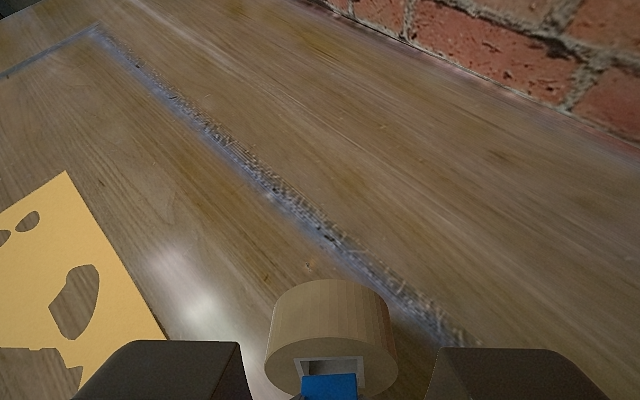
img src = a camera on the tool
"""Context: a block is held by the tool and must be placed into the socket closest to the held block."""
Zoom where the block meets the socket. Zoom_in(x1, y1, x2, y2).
zoom_in(260, 280, 380, 400)
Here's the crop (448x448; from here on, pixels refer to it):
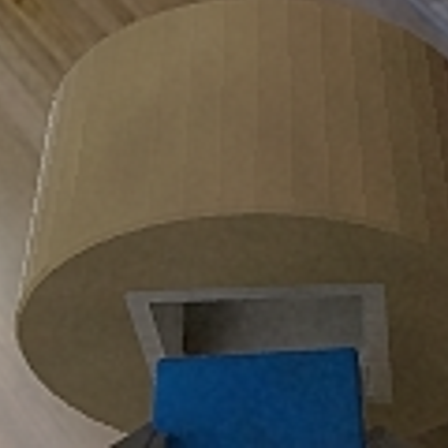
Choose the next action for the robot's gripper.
Move the block 3.6 mm to the far side. Then slide it straight in.
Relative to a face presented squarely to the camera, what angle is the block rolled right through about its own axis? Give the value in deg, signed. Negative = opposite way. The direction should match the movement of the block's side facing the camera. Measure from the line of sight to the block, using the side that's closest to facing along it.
-6.7
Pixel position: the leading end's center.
(267, 397)
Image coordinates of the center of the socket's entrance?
(265, 350)
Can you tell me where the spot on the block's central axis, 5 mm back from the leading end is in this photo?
(268, 441)
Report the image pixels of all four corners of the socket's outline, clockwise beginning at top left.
(148, 302), (362, 294), (372, 395), (178, 400)
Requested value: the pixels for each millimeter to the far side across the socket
3.5
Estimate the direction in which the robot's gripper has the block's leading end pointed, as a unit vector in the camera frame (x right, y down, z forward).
[0.01, -0.57, 0.82]
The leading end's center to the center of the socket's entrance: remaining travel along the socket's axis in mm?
7.4 mm
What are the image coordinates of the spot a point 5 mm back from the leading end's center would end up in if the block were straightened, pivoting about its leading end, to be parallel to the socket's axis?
(268, 441)
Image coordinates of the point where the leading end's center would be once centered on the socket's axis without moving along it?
(265, 410)
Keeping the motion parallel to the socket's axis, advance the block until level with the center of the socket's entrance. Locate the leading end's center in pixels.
(267, 338)
